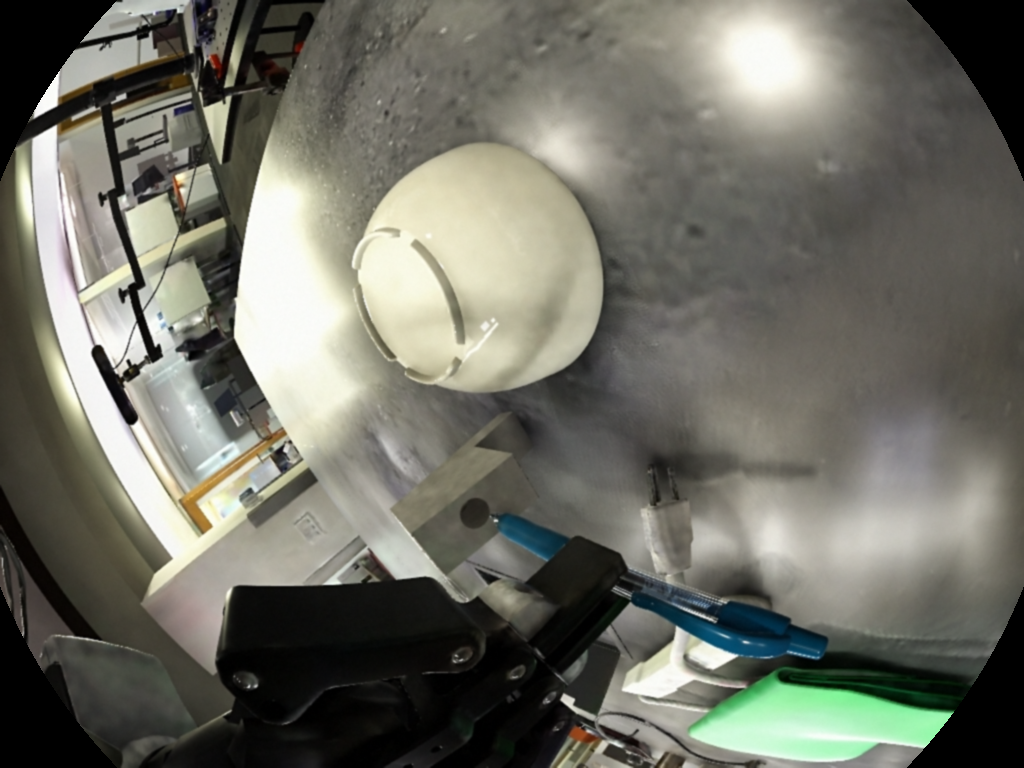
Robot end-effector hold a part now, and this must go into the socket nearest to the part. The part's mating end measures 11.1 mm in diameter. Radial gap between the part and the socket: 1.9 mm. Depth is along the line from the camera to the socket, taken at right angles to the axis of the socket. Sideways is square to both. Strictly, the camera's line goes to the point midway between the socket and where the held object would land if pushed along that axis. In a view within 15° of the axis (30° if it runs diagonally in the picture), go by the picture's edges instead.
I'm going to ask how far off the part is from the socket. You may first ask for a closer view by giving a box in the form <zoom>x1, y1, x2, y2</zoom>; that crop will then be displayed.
<zoom>420, 420, 540, 540</zoom>
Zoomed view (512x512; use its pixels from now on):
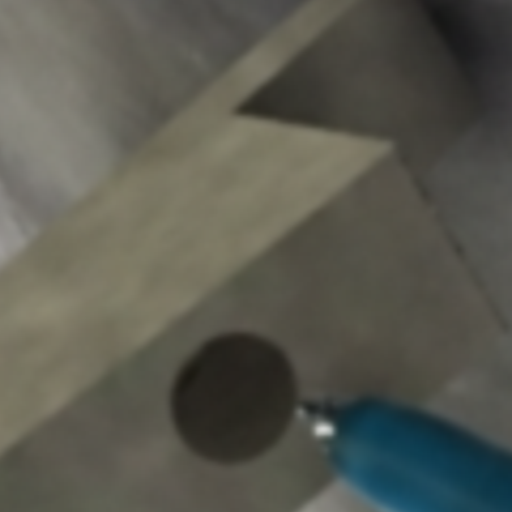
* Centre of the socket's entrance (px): (235, 398)
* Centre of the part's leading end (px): (307, 408)
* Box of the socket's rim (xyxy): [171, 332, 297, 463]
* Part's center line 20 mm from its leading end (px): (411, 463)
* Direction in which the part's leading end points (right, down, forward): [-0.55, 0.01, 0.84]
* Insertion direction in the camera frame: [-0.48, 0.08, 0.87]
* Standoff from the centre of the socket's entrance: 0.52 cm
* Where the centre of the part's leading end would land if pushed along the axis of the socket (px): (286, 397)

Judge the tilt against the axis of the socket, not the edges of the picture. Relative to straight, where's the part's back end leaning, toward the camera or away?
It's leaning away from the camera.

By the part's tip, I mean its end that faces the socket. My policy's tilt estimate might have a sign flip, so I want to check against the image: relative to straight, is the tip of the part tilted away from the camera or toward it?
The tip is tilted toward the camera.

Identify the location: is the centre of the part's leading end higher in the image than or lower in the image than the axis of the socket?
Higher

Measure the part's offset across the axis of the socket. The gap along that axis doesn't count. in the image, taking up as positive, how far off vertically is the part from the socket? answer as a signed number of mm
+2.9 mm

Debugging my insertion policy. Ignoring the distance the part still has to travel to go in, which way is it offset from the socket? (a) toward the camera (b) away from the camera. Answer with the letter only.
b

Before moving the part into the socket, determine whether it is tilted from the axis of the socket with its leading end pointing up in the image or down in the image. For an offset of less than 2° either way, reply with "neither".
neither
